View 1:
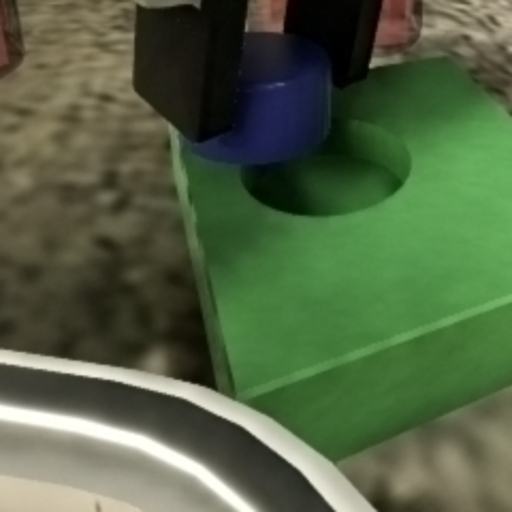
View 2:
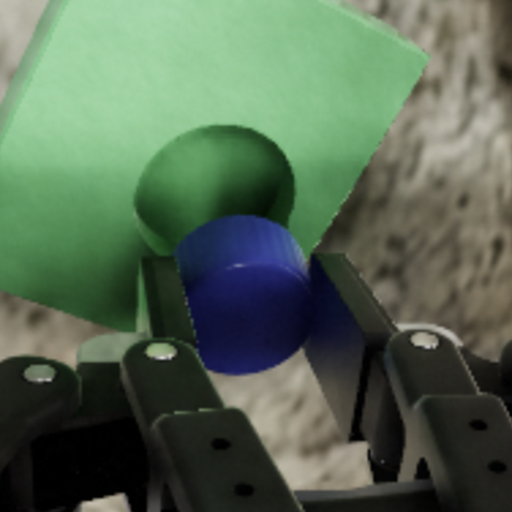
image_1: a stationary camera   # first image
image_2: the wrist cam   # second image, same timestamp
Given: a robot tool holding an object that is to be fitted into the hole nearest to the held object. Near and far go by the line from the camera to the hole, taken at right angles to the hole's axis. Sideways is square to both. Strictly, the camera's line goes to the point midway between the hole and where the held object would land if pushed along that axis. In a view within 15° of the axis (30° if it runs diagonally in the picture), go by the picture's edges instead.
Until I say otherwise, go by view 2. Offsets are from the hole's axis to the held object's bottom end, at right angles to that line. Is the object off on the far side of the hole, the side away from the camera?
Yes
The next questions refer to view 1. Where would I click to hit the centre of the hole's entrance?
(328, 161)
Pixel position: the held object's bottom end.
(256, 126)
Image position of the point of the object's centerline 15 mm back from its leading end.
(257, 61)
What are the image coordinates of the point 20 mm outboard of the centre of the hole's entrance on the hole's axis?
(328, 76)
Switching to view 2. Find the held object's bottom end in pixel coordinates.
(235, 276)
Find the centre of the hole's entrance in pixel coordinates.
(216, 200)
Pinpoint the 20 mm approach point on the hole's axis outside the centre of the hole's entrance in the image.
(236, 250)
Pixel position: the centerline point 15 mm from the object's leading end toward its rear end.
(245, 317)
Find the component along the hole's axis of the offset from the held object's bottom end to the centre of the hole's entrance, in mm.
3.4 mm
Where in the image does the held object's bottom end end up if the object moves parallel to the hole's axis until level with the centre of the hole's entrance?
(232, 268)
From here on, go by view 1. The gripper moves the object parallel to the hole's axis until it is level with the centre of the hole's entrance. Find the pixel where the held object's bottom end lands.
(256, 139)
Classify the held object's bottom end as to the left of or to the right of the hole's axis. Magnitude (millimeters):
Left, 14.5 mm
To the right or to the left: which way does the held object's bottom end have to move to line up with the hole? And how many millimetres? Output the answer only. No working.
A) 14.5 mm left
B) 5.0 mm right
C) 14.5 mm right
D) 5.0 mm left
C
